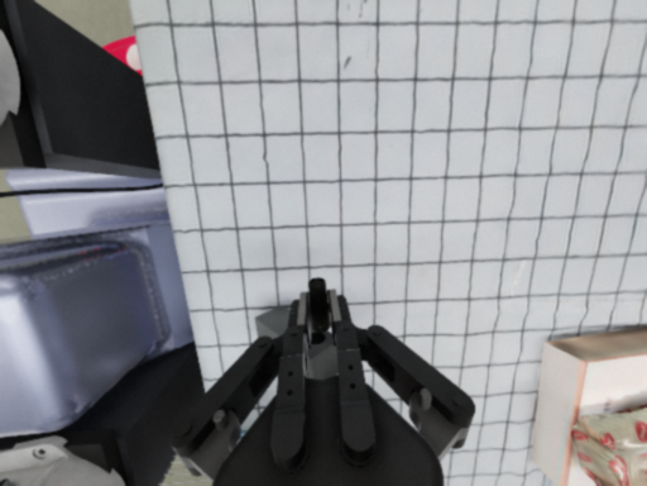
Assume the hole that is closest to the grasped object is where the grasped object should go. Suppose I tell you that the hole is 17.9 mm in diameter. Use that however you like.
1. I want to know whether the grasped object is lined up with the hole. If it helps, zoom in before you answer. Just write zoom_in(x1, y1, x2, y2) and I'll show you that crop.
zoom_in(270, 280, 400, 410)
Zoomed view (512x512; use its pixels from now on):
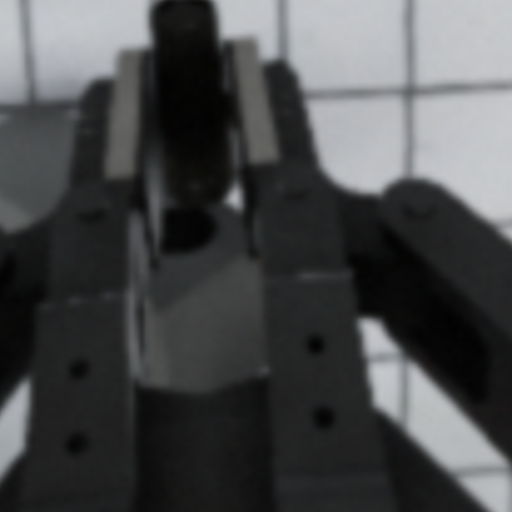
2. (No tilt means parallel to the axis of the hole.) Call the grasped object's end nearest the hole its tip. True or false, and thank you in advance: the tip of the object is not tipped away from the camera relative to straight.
False
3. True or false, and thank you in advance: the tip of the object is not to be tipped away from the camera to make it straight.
True
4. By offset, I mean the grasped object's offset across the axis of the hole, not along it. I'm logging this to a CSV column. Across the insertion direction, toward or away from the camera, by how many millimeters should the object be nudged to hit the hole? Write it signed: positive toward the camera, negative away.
-7
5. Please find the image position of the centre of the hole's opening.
(178, 229)
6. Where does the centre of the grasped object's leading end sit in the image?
(201, 181)
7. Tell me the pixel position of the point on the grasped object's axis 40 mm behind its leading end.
(184, 23)
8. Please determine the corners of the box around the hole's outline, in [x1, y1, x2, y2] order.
[139, 206, 217, 255]
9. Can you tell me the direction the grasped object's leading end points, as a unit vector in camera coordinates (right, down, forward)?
[0.08, 0.92, 0.38]
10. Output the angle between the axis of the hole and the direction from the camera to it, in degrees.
55 degrees
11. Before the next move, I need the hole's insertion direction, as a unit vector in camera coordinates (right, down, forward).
[0.08, 0.97, 0.21]
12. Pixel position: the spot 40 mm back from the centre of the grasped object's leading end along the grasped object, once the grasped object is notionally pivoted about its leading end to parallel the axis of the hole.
(185, 7)
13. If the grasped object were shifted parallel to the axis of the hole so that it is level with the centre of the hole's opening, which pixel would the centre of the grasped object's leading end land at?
(206, 246)
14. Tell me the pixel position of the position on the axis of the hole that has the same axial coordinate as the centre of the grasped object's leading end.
(172, 166)
